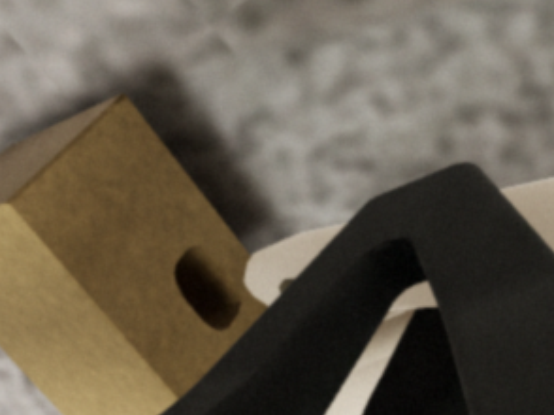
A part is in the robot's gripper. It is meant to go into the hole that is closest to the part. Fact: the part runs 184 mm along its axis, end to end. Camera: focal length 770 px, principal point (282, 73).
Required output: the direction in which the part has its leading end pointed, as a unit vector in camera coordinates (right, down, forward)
[-0.70, 0.28, 0.66]

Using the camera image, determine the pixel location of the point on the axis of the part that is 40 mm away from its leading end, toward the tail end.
(498, 245)

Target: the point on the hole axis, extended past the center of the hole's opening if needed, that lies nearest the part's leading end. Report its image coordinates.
(278, 278)

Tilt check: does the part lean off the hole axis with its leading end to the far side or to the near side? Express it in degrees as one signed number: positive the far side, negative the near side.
-1.4

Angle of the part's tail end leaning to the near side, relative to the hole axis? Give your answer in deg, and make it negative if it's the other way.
-1.4

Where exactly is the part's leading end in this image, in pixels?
(254, 283)

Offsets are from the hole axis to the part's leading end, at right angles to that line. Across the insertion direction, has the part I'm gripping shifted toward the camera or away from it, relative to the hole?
It has shifted toward the camera.

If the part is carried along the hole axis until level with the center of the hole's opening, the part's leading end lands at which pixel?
(184, 292)

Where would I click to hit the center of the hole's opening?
(208, 287)

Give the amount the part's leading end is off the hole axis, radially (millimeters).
4.9 mm
